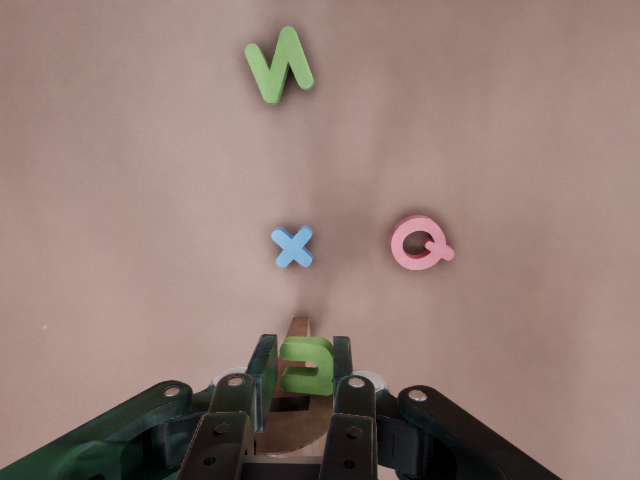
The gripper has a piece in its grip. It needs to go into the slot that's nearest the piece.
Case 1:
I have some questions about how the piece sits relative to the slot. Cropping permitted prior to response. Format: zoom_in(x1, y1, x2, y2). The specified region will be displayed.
zoom_in(200, 240, 410, 450)
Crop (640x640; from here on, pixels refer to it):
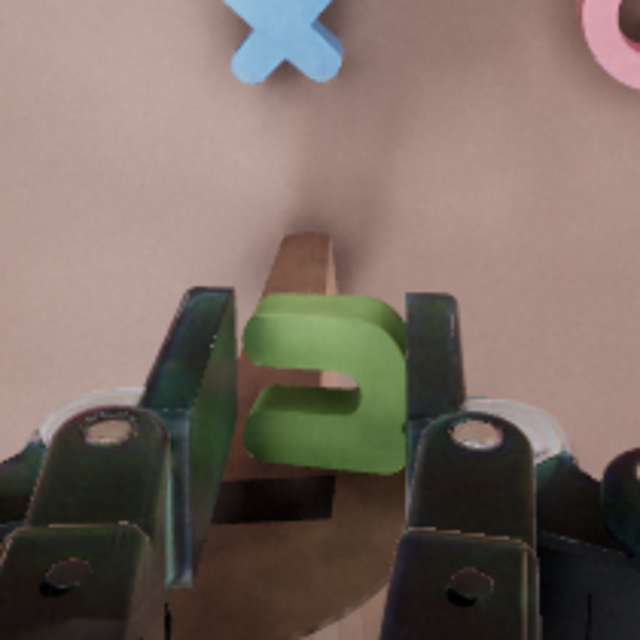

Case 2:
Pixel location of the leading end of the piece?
[334, 457]

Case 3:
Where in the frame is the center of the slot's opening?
[248, 500]

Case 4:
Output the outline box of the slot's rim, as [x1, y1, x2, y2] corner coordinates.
[157, 475, 336, 527]

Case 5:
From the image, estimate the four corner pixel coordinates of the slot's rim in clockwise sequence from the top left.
[171, 483], [336, 475], [331, 519], [157, 527]

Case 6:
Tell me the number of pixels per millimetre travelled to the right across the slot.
6.9

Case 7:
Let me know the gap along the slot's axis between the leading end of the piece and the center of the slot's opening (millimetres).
5.7 mm

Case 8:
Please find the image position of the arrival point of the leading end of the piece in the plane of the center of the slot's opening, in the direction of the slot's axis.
[338, 490]

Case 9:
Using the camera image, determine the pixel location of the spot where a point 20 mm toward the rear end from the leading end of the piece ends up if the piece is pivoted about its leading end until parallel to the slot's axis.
[319, 337]

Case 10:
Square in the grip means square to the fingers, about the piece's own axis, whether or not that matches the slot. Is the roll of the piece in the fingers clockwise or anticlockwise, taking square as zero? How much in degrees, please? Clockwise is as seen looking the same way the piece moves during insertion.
clockwise, 7°

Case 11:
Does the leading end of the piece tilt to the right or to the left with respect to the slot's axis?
left

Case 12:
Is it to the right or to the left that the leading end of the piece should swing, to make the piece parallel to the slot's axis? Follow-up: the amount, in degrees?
right, 5°

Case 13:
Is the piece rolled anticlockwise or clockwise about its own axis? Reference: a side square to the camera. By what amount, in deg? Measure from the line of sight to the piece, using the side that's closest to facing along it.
clockwise, 11°

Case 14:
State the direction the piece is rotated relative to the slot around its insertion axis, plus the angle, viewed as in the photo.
clockwise, 5°

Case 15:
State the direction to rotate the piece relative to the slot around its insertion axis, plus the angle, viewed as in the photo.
counterclockwise, 5°

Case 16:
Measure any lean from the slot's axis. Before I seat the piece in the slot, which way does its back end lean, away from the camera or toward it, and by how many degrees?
Away from the camera, by 8 degrees.

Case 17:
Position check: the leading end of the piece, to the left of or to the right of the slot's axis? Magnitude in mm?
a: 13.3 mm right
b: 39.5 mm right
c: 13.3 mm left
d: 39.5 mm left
a

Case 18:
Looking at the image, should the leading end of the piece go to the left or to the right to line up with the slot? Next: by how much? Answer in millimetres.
left, 13.3 mm
